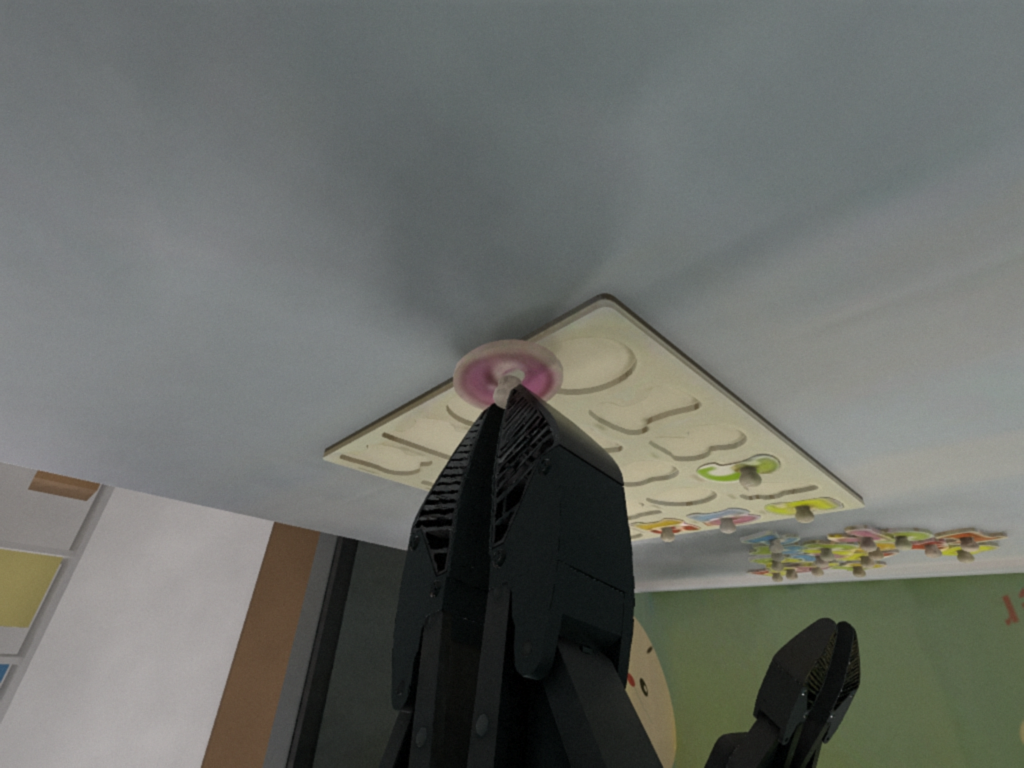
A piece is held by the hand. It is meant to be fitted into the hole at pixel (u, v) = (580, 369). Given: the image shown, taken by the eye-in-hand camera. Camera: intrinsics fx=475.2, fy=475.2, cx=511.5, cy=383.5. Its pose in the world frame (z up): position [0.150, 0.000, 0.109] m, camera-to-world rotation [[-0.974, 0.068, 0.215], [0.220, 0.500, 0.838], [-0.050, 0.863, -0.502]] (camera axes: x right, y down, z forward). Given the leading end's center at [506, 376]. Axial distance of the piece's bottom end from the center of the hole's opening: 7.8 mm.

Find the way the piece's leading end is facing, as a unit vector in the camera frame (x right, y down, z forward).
[0.06, -0.80, 0.60]
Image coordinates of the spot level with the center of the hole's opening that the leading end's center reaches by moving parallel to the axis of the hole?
[507, 359]
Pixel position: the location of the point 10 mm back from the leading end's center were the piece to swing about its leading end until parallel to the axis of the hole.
[504, 398]
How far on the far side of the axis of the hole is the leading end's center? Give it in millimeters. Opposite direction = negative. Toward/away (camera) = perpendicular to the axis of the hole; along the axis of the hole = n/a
-6.3
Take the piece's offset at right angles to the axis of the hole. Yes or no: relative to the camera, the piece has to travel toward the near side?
No
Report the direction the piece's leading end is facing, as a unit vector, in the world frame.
[0.02, 0.12, -0.99]
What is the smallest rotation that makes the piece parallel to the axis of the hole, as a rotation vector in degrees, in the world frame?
[-7, 1, 0]
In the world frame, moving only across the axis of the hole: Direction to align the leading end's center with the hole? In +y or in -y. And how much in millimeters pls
11.3 mm +y
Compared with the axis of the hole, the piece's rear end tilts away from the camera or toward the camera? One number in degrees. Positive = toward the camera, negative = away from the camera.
7
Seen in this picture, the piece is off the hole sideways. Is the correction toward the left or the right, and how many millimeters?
Toward the right, 29.0 mm
